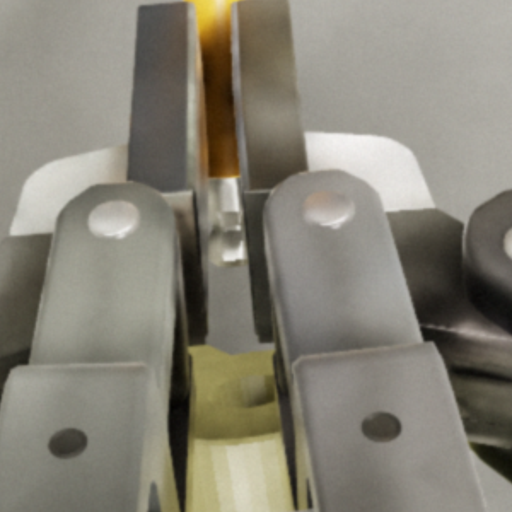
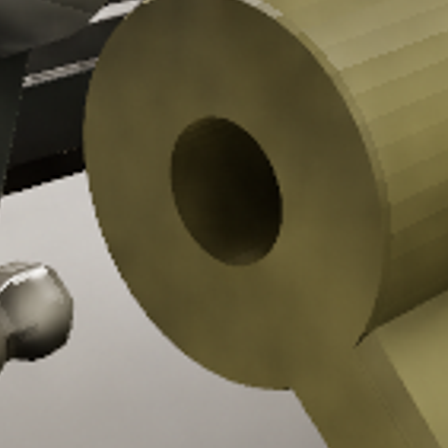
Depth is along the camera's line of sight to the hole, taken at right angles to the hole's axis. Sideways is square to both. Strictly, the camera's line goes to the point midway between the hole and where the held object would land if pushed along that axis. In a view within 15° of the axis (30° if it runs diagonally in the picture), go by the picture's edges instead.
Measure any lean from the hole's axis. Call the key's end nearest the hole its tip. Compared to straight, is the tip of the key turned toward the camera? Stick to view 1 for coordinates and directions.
Yes

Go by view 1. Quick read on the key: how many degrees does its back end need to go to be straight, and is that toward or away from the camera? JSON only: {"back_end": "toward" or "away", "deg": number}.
{"back_end": "toward", "deg": 5}

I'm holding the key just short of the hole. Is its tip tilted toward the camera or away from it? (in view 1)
Toward the camera.

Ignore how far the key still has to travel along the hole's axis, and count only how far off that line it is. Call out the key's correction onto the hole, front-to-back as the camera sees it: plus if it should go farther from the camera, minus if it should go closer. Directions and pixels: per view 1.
-2.0 mm

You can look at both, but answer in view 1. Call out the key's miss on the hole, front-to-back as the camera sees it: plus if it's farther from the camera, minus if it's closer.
+2.0 mm

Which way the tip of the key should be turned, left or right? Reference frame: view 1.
It should be turned to the right.

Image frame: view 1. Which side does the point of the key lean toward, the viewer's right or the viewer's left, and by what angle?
The viewer's left, 5°

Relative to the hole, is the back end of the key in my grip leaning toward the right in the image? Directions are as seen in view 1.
Yes
